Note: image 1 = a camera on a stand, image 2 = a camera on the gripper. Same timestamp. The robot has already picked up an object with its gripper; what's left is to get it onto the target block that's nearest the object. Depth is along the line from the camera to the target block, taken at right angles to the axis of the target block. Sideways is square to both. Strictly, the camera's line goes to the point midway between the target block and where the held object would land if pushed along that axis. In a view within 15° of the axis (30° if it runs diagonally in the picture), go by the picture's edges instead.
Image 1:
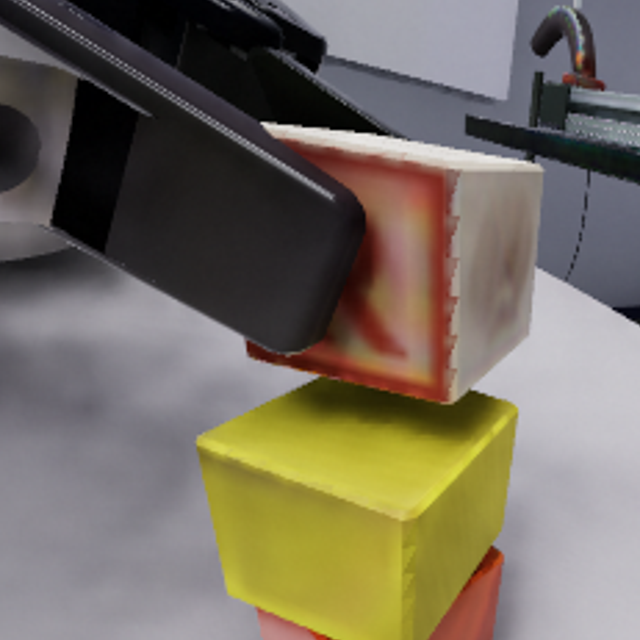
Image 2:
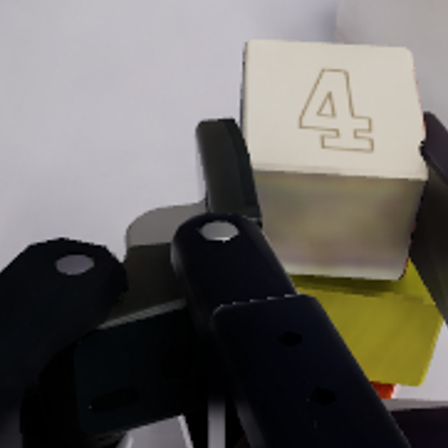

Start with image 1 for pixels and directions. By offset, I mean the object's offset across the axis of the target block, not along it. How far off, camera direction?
10 mm too far from the camera.
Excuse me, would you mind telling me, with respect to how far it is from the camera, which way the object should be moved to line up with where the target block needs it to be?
Nearer the camera
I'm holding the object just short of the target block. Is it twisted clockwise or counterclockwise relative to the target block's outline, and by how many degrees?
Counterclockwise, 4 degrees.
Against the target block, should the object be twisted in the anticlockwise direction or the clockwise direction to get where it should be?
clockwise
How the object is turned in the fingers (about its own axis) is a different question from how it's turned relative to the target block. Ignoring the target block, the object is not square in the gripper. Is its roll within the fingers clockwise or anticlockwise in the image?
Clockwise
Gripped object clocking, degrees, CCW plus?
-7°
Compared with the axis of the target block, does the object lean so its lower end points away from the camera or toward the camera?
toward
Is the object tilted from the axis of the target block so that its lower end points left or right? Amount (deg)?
right, 2°
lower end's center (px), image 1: [409, 347]
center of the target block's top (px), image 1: [382, 416]
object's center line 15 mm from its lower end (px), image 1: [406, 249]
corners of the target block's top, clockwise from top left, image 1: [183, 436], [363, 352], [524, 403], [411, 519]
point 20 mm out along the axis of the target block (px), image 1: [380, 281]
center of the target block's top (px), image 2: [365, 226]
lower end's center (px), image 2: [315, 208]
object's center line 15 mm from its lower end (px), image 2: [323, 155]
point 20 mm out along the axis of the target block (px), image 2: [380, 153]
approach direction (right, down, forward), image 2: [-0.03, 0.79, 0.61]
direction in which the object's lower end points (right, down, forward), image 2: [-0.01, 0.76, 0.65]
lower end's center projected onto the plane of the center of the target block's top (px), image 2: [311, 231]
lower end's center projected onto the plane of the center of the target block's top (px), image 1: [408, 383]
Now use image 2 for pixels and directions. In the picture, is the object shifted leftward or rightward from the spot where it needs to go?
It's shifted leftward.
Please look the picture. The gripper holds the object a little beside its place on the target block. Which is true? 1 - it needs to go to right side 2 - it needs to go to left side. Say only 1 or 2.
1
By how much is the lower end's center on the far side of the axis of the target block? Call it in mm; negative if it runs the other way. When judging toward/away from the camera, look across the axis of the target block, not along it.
-4
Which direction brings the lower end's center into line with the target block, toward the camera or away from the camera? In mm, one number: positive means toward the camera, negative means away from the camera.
-4
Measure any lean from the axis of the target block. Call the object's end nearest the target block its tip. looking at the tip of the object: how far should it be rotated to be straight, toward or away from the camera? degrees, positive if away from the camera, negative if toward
-3°
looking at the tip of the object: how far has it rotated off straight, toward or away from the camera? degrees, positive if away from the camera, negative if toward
+3°
